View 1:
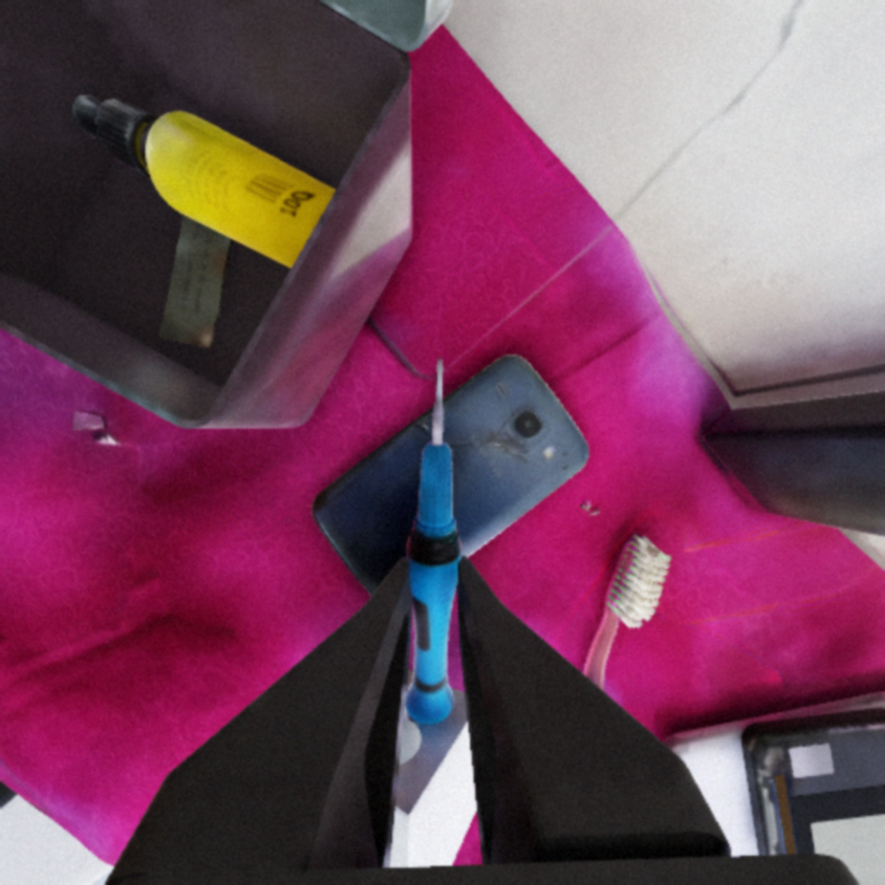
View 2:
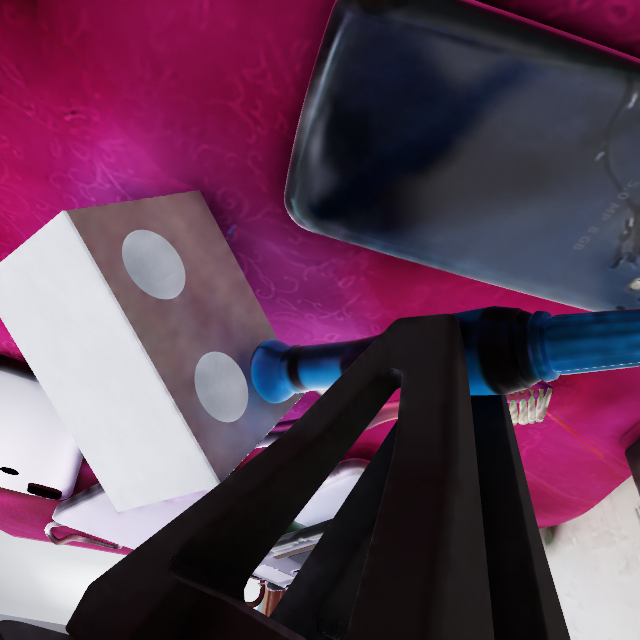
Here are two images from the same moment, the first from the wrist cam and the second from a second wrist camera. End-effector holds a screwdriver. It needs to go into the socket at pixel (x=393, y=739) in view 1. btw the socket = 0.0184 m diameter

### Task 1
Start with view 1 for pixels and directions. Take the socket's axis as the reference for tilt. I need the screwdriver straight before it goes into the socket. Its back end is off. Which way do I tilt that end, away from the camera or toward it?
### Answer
Away from the camera.
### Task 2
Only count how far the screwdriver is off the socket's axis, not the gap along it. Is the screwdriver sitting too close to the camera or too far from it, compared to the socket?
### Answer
Too far
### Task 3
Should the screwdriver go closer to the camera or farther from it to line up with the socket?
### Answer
Closer
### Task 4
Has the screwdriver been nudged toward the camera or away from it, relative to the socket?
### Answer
Away from it
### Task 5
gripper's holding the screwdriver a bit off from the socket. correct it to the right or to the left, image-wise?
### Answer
to the left
